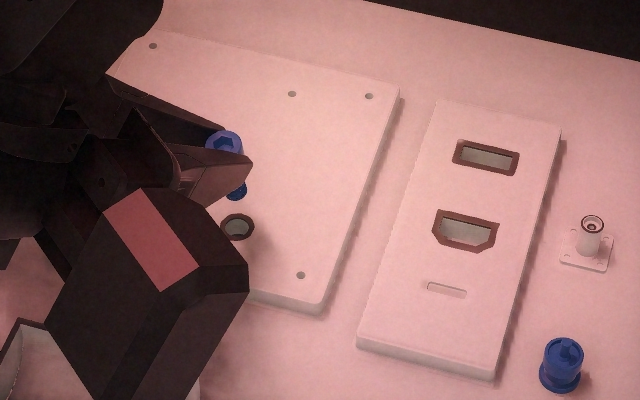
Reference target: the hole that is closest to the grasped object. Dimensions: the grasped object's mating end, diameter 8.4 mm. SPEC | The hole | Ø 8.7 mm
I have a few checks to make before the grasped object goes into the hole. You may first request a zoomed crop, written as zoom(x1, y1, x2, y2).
zoom(210, 180, 310, 280)
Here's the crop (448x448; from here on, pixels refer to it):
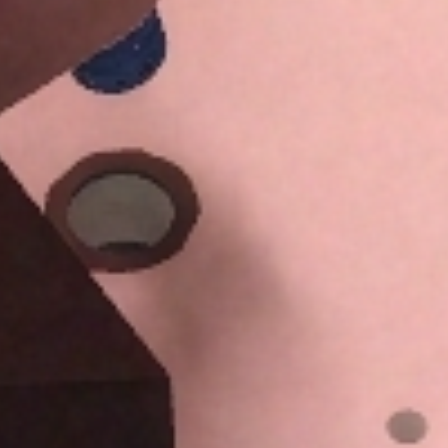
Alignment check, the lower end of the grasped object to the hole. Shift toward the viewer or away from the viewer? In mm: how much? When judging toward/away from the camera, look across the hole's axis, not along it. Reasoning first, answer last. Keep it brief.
Leading end at (117, 52), hole at (120, 210)
Gap along the axis ≈ 19.9 mm
Pushed straight in, it lands at (124, 204)
Its miss has a component of 6.2 px away from the viewer
Scale that way ≈ 9.69 px/mm
Offset = 6.2 / 9.69 = 0.6 mm
Answer: 0.6 mm toward
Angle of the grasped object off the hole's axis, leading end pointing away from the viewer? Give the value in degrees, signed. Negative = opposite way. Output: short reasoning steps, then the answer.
If it were straight, the grasped object would be seen about 39° from end-on
It's seen about 36° from end-on
Its top leans 39 - 36 = 3° toward the viewer, so its leading end points away from the viewer
Answer: 3
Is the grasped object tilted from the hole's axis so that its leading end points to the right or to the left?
Right
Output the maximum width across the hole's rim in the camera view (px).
107
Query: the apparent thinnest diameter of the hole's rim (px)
85
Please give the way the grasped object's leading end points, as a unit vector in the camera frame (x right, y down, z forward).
[0.12, 0.57, 0.81]
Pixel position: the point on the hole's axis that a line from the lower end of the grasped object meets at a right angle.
(113, 59)
